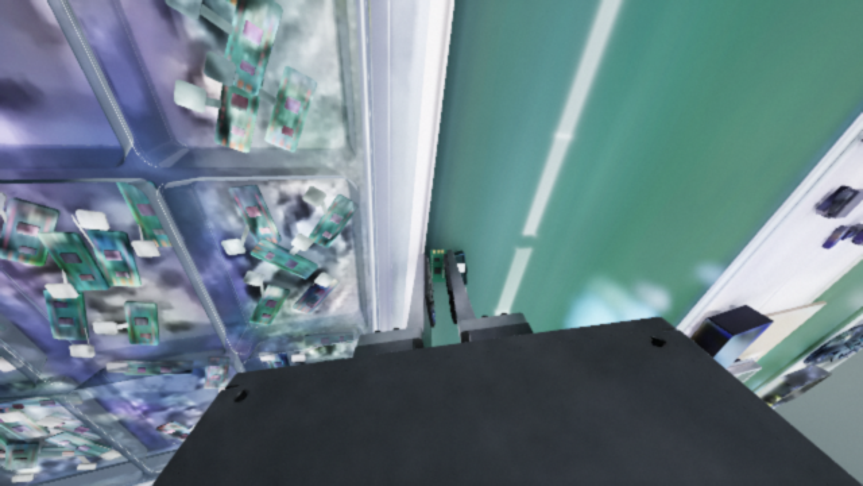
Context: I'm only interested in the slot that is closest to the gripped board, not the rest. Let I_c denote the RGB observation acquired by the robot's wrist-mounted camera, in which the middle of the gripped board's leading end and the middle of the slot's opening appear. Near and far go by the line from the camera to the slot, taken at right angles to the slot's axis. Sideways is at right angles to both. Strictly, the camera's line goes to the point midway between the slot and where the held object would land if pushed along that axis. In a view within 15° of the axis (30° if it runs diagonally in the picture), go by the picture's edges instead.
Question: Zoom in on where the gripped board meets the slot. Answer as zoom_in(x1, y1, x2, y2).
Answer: zoom_in(350, 160, 490, 300)
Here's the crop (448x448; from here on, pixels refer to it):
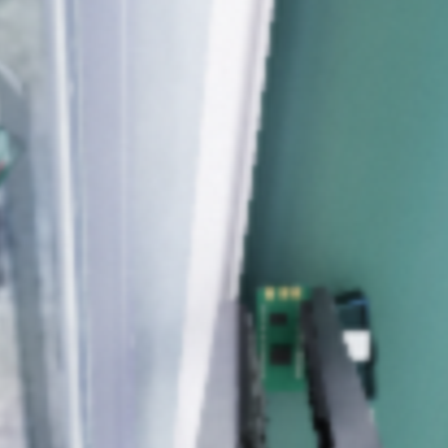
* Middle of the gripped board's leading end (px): (281, 338)
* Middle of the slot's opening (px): (343, 360)
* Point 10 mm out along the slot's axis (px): (359, 387)
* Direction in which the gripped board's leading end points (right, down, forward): [-0.05, -0.58, 0.81]
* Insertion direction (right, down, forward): [-0.28, -0.53, 0.80]
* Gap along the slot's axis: 9 mm
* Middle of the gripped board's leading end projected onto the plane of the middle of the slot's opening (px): (269, 314)
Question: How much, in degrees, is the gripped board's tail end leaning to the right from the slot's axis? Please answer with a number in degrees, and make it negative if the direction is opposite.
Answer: -13.0
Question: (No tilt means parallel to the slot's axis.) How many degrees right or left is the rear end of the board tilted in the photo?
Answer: 13.0° left.
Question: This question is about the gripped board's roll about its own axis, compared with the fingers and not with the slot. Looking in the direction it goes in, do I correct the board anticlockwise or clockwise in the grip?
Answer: anticlockwise
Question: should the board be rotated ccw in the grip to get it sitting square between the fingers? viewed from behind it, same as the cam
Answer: yes
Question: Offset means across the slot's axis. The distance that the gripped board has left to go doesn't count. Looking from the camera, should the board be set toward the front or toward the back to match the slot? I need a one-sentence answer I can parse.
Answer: It should be set toward the back.
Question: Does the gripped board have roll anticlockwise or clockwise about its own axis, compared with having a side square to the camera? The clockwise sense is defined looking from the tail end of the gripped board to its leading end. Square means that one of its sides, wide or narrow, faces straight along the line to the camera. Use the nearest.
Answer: Clockwise
